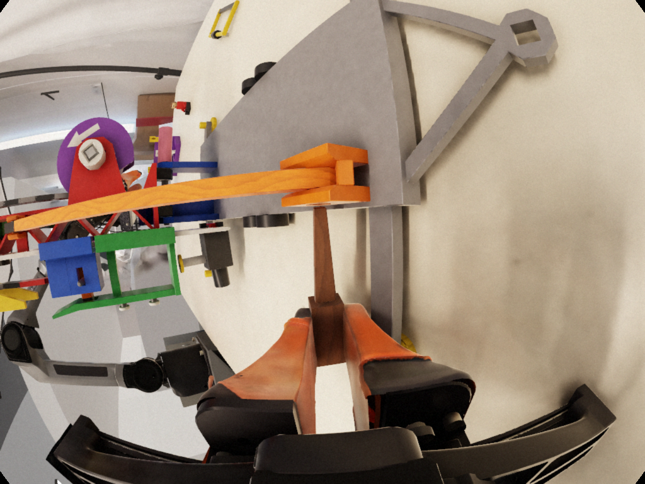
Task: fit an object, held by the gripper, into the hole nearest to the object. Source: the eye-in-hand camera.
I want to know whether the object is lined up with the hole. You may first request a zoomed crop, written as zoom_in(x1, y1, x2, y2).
zoom_in(270, 170, 380, 280)
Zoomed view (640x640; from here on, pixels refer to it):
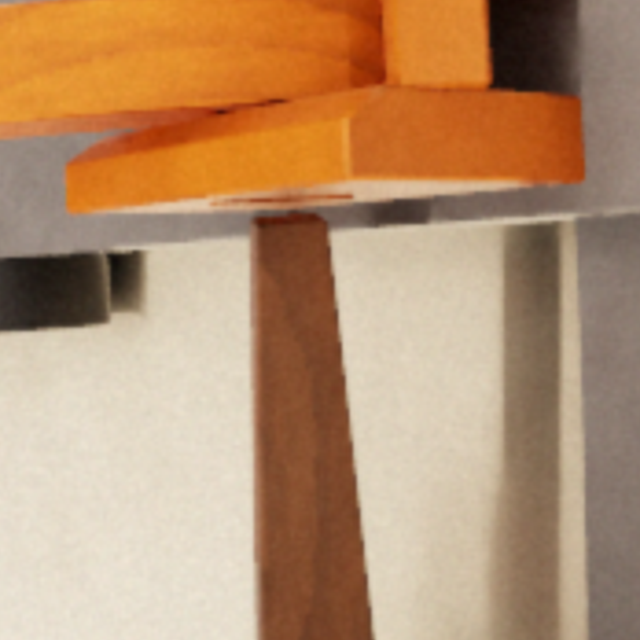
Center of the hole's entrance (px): (281, 197)
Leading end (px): (287, 218)
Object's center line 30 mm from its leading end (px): (314, 635)
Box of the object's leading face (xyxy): [247, 212, 329, 224]
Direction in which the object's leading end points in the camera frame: [-0.06, -0.97, -0.25]
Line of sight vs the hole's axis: 87 degrees
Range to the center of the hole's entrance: 11.0 cm
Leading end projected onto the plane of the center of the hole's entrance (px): (286, 195)

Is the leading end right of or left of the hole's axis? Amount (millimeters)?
Right, 0.3 mm

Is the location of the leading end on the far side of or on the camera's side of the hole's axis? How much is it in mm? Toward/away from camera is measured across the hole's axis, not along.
Can't tell exactly from this view: probably between 19.0 mm to the camera's side and 4.0 mm to the far side. I'd look again from closer, or from another side.

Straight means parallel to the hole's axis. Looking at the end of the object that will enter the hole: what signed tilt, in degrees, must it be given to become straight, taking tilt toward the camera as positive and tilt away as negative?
-9°
